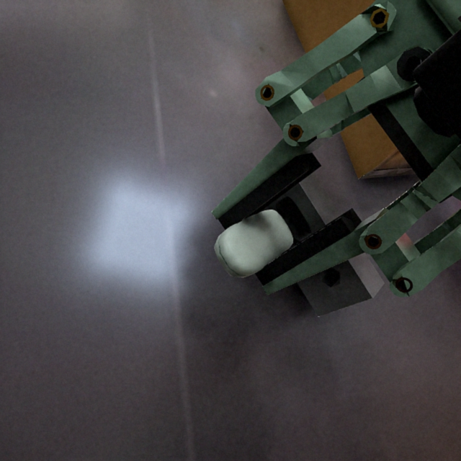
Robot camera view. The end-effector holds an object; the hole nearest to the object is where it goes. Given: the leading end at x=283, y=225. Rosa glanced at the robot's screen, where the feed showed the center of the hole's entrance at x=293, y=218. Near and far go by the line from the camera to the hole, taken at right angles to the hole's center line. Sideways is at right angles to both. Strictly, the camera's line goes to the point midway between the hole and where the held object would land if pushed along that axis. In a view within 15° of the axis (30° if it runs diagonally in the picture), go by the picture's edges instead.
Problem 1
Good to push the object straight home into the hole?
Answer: No. Swing the object's back end 6 degrees to the far side, pivoting on its leading end. Shift the object 5.2 mm to the near side. Then push it straight in.
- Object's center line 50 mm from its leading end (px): x=234, y=254
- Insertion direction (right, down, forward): [0.61, -0.33, 0.72]
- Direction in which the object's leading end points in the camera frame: [0.55, -0.27, 0.79]
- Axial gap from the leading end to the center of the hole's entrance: 3.4 mm
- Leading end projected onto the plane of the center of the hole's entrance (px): x=287, y=223
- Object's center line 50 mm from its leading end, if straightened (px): x=228, y=260
